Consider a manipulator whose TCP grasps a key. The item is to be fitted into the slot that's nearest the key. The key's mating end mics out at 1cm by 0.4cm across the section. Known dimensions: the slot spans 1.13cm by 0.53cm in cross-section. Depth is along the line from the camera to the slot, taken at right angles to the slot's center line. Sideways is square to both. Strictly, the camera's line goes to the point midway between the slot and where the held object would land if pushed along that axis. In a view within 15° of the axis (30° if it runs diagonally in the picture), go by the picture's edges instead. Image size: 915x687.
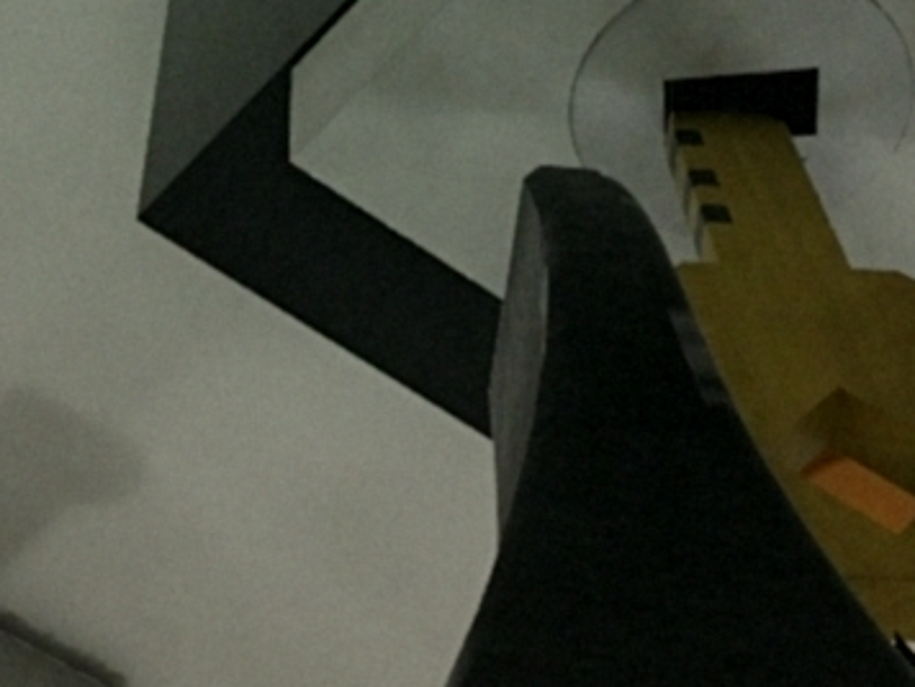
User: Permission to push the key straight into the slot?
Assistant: Not yet. Tilt the key's rear end 5° away from the viewer, pivoting on its leading end. Turn it 8° anticlockwise, as seen from its rear end. Shift the key 2.2 mm to the right. Then slide it straight in.
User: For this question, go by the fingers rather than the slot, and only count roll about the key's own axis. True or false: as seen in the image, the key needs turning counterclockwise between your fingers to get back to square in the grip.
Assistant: False
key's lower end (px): (717, 120)
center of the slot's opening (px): (740, 107)
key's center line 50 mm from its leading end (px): (888, 560)
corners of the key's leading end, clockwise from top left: (667, 103), (771, 107), (767, 137), (664, 133)
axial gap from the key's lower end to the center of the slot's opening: 0.4 mm
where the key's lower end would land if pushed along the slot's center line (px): (716, 117)
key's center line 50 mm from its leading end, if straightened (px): (888, 614)
